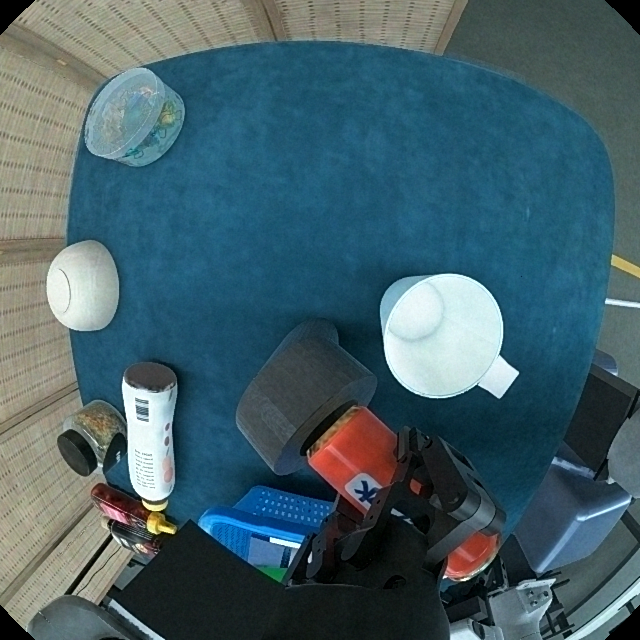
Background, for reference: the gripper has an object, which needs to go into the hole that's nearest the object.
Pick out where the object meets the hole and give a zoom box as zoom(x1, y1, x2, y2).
zoom(210, 310, 520, 620)
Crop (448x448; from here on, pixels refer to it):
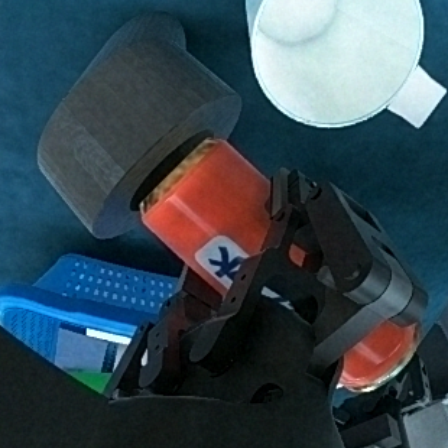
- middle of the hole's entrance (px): (173, 172)
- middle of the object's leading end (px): (174, 171)
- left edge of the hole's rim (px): (132, 211)
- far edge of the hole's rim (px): (182, 180)
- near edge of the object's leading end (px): (172, 170)
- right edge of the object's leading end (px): (209, 136)
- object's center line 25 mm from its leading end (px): (212, 207)
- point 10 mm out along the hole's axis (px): (186, 185)
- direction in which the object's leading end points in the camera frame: [-0.70, -0.64, 0.30]
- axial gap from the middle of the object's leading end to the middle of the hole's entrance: 5.1 mm
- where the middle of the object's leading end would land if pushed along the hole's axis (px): (166, 164)
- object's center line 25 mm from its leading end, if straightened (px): (211, 207)
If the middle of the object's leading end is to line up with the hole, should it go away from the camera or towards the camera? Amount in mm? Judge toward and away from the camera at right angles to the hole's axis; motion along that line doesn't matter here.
Unclear from this view: probably between 13.0 mm away and 26.0 mm away. A closer look or another angle would help.
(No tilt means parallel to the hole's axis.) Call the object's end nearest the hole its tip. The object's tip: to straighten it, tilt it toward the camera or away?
Away, by 13°.
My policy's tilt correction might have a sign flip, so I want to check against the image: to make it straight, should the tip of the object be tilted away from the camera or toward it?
The tip should be tilted away from the camera.
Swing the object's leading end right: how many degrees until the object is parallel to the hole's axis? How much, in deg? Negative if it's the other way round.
0
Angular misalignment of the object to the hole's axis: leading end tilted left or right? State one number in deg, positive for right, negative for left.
0
